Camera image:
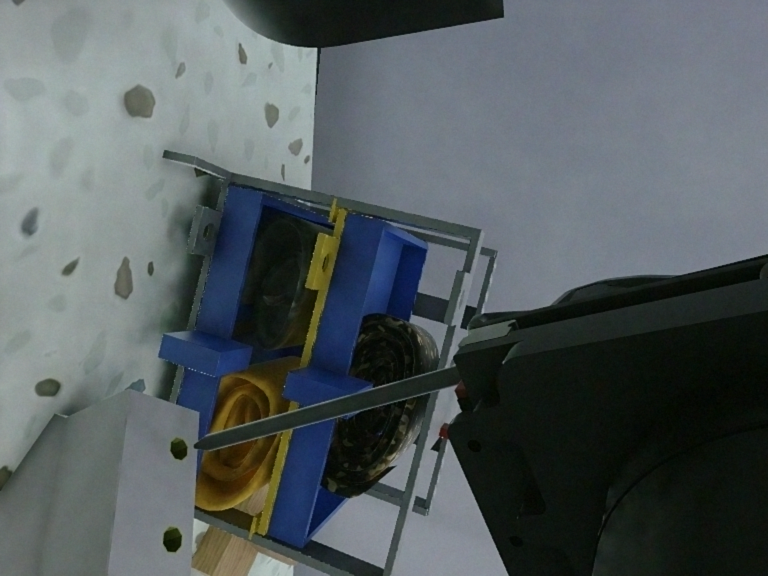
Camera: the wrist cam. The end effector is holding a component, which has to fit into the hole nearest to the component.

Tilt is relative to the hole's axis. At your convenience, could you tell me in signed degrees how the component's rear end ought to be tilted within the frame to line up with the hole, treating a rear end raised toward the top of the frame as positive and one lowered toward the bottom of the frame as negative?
+4°
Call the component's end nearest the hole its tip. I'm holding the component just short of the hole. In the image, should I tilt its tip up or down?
Down
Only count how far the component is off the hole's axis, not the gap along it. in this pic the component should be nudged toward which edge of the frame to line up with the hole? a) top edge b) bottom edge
a
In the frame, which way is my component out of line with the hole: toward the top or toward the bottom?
bottom
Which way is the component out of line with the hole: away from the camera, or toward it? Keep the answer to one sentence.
It is out of line toward the camera.
